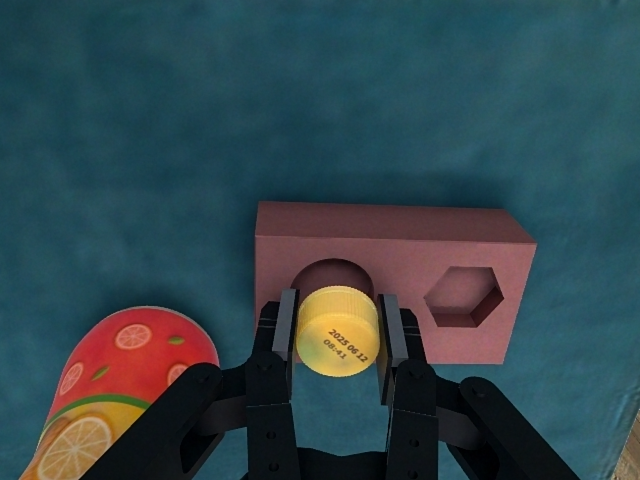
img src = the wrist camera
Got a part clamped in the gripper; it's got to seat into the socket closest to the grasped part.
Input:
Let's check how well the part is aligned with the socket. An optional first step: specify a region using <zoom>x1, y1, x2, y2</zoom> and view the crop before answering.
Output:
<zoom>230, 240, 420, 430</zoom>
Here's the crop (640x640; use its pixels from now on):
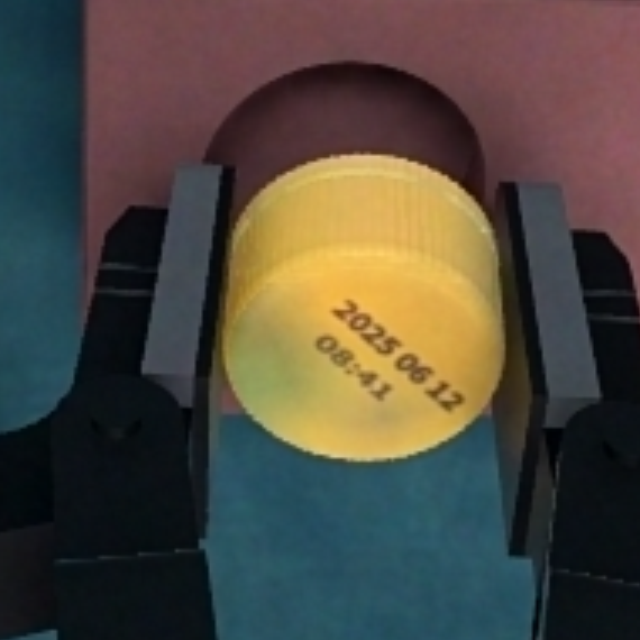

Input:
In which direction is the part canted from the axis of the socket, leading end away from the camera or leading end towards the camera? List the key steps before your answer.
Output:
Leading end at (363, 262)
10 mm back along its center line: (363, 321)
If it were straight, that would be at (371, 317)
The difference has a component of 3.2 px away from the camera
At about 7.36 px/mm, that's 3.2 / 7.36 = 0.4 mm
Its tail end leans asin(0.4 / 10) = 2° that way, so its leading end points towards the camera
Answer: towards

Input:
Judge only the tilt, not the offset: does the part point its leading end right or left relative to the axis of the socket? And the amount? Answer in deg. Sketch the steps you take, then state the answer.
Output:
Leading end at (363, 262)
10 mm back along its center line: (363, 321)
If it were straight, that would be at (371, 317)
The difference has a component of 8.6 px left
At about 9.19 px/mm, that's 8.6 / 9.19 = 0.9 mm
Its tail end leans asin(0.9 / 10) = 5° that way, so its leading end points right
Answer: right, 5°

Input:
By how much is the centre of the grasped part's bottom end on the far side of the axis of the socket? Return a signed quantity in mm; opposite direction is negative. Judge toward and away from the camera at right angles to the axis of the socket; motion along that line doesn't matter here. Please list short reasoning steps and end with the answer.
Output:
Leading end at (363, 262), socket at (343, 187)
Gap along the axis ≈ 12.9 mm
Pushed straight in, it lands at (353, 199)
Its miss has a component of 13.8 px away from the camera
Scale that way ≈ 6.94 px/mm
Offset = 13.8 / 6.94 = 2.0 mm
Answer: 2.0
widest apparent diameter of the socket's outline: 287 px
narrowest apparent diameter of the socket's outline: 239 px
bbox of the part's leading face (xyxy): [228, 153, 497, 364]
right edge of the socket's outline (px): (485, 166)
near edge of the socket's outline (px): (324, 63)
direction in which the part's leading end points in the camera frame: [0.03, -0.51, 0.86]
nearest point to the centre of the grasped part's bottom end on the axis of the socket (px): (352, 250)
